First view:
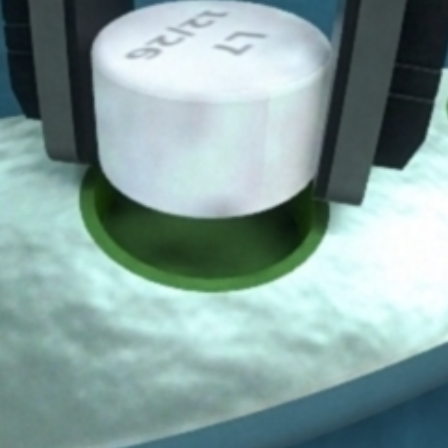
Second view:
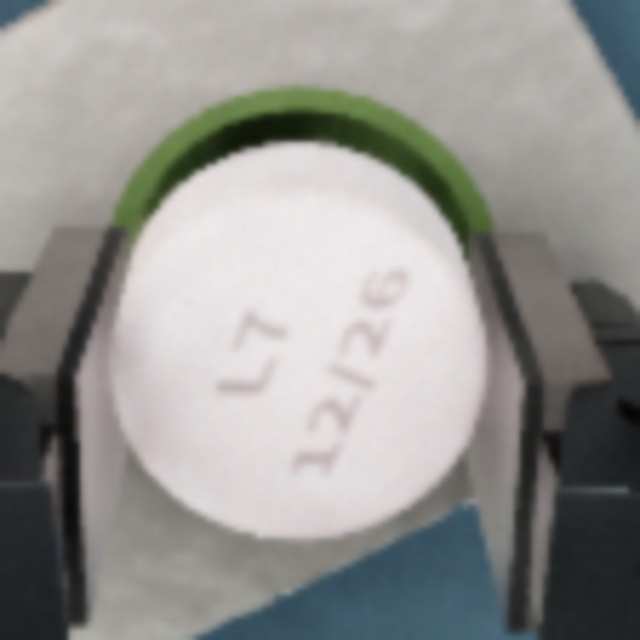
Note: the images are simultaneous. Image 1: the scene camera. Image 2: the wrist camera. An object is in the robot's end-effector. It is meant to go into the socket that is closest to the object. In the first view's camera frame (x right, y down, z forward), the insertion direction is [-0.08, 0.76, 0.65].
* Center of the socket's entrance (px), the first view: (205, 190)
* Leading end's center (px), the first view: (209, 146)
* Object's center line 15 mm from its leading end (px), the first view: (210, 51)
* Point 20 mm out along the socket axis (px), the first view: (216, 79)
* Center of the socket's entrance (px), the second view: (301, 283)
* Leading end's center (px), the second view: (297, 309)
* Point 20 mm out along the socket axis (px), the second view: (288, 338)
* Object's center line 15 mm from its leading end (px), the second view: (300, 362)
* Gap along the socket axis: 8.5 mm
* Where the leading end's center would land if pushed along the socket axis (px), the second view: (302, 287)
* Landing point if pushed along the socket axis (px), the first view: (205, 189)
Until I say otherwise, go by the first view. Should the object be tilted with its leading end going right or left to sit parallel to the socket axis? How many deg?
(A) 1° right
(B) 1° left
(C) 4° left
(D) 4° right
C
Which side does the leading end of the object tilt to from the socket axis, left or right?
Right
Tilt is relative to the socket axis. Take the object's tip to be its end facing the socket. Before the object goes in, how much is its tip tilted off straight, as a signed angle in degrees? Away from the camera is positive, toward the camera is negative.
-3°
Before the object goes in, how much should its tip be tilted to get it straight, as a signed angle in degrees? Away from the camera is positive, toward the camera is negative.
+3°
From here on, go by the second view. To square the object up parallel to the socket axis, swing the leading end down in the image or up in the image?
Down
